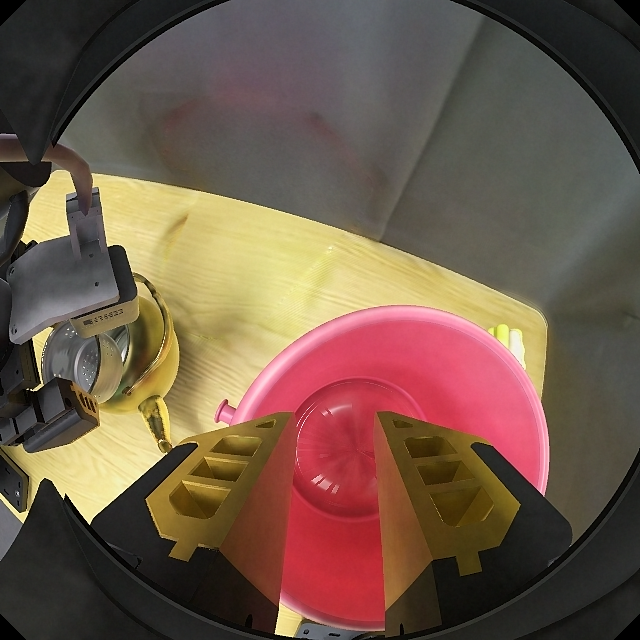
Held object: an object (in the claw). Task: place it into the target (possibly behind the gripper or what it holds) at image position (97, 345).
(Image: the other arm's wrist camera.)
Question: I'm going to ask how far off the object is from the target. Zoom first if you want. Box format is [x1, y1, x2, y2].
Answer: [10, 270, 240, 500]
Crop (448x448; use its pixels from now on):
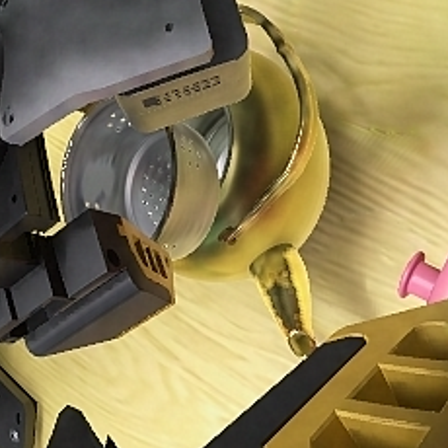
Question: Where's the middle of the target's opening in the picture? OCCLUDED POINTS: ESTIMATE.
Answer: [170, 147]
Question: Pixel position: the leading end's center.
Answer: [171, 192]
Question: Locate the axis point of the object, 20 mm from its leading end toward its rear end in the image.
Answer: [145, 185]
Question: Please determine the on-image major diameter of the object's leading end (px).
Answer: 127 px
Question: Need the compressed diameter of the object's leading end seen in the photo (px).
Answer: 91 px
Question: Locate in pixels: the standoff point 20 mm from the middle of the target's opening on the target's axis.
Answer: [146, 138]
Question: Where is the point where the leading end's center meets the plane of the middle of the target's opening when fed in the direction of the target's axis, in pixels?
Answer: [179, 194]
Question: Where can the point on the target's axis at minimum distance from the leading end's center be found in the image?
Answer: [162, 143]
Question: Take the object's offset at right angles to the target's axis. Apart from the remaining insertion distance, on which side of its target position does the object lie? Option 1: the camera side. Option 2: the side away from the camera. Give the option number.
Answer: 1
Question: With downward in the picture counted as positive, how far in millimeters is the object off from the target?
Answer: +21.0 mm
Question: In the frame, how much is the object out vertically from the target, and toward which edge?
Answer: 21.0 mm, toward the bottom edge
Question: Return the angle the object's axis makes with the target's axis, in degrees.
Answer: 1°
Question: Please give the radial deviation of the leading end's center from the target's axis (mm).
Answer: 24.7 mm
